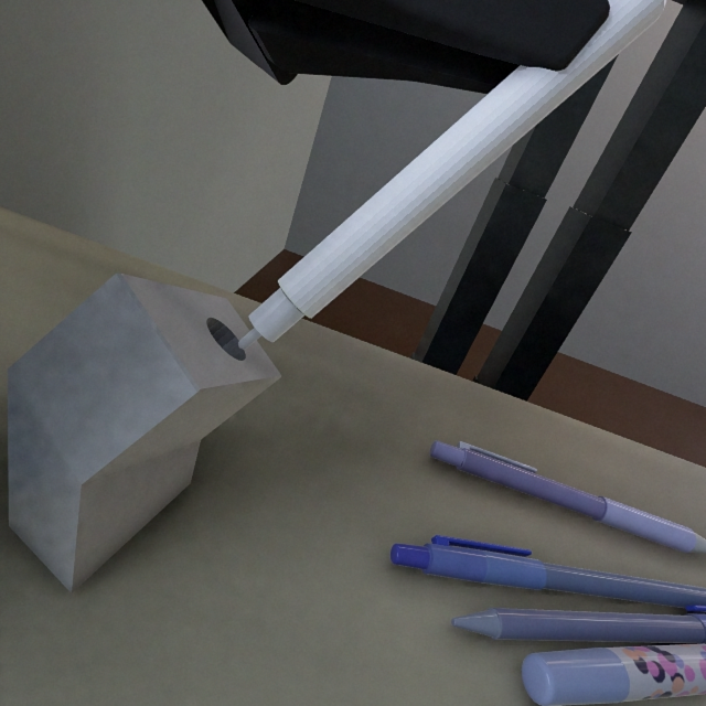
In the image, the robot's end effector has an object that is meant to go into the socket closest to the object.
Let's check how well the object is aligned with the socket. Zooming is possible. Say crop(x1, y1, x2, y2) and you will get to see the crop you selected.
crop(160, 260, 320, 420)
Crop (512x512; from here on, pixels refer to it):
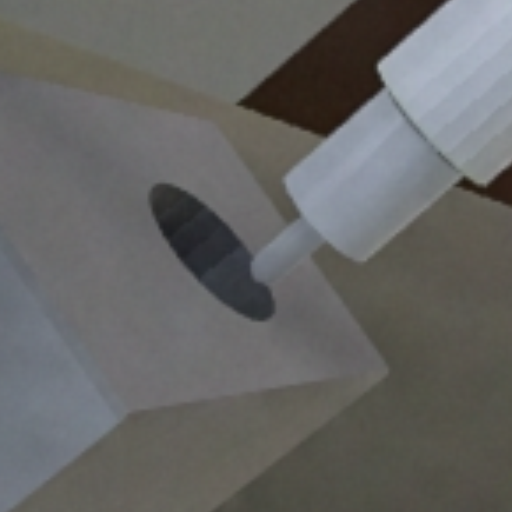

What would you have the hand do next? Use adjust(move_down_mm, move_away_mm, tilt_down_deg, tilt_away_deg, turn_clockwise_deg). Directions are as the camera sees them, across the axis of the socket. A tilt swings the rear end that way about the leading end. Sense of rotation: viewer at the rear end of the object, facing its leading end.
adjust(-3.6, 2.1, 2, -1, 0)
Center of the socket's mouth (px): (213, 251)
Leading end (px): (255, 279)
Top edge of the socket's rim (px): (155, 183)
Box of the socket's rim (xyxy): [149, 182, 274, 321]
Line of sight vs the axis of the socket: 70 deg
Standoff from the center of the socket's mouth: 1.8 mm
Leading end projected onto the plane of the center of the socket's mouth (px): (237, 293)
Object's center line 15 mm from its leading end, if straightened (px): (407, 157)
